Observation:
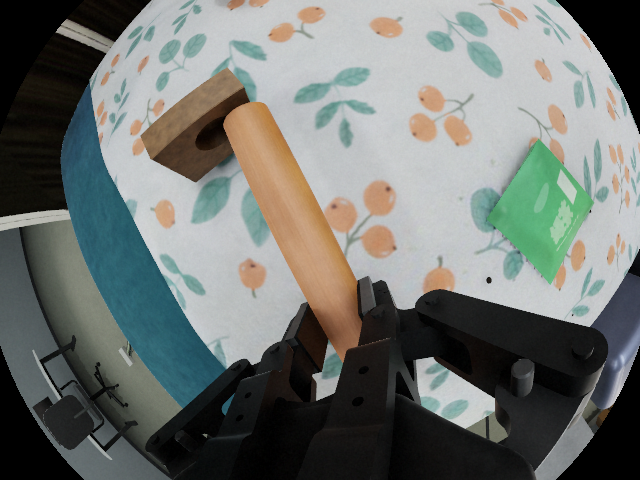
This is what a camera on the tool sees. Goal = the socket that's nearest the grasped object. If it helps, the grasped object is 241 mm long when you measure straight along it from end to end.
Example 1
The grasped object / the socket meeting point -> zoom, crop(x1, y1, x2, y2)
crop(130, 50, 420, 340)
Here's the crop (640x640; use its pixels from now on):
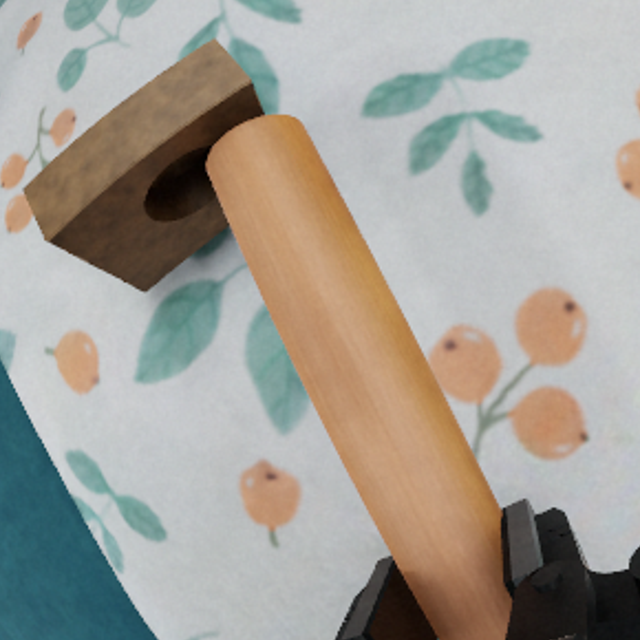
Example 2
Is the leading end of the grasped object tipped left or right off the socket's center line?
Right
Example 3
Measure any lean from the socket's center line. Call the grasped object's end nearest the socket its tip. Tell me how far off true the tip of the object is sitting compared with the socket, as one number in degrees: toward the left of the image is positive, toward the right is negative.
-9.8°
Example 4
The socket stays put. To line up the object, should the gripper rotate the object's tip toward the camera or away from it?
Rotate the tip 1.5° away from the camera.
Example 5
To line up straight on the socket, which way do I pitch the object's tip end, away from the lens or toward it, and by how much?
Away from the lens, 1.5°
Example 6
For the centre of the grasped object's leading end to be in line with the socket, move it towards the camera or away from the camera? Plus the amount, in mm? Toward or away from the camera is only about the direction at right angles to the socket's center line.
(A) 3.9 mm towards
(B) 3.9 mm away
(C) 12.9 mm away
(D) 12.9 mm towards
B
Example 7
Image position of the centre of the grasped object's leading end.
x=254, y=146
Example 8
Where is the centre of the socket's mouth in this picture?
x=190, y=184
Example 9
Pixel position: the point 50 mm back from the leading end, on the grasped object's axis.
x=337, y=317
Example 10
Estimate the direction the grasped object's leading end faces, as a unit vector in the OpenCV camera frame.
[-0.45, -0.89, -0.06]
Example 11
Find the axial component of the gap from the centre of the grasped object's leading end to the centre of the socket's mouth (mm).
4.8 mm
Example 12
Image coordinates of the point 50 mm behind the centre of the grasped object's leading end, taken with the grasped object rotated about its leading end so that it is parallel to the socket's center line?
x=369, y=296
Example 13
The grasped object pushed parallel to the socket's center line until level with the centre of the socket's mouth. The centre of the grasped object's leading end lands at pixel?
x=245, y=134
